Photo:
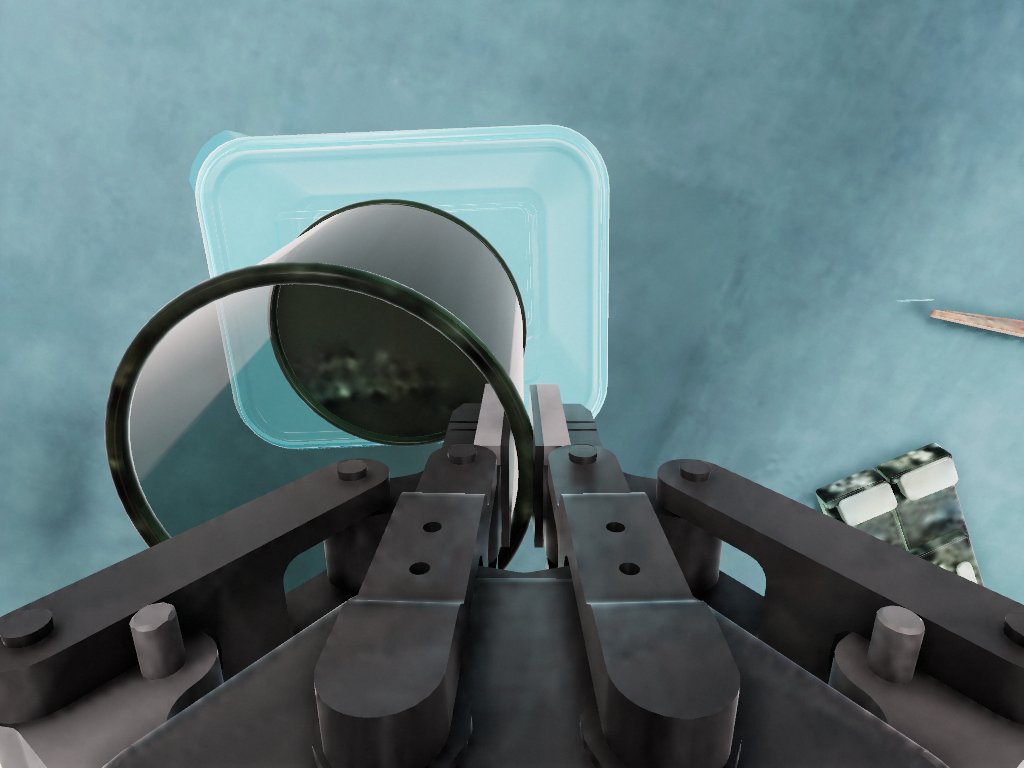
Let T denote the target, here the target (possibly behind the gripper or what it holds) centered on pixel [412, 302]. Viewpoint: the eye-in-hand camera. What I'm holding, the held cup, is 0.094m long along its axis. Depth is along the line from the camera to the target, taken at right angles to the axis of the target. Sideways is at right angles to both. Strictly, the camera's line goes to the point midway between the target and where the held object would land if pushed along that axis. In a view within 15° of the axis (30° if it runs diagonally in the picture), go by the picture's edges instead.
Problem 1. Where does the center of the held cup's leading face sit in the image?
[398, 329]

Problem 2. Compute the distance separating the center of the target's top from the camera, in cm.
24.8 cm

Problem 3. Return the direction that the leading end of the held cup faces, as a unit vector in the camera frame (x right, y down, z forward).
[0.02, -0.40, 0.92]

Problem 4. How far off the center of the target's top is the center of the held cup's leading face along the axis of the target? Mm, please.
Unclear when looking along the axis: roughly 10 to 36 mm. A side view would settle it.

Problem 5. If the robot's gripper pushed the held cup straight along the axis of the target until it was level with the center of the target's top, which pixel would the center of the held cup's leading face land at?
[407, 313]

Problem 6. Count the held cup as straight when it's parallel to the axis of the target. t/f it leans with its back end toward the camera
false

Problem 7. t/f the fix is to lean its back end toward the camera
true

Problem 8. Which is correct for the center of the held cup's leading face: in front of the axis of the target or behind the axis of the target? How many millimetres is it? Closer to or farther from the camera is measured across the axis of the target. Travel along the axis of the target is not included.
Behind, 4.5 mm

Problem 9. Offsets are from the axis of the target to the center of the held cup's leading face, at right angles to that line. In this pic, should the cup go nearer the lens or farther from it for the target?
Nearer

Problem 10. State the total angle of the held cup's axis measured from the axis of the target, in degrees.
4.5°
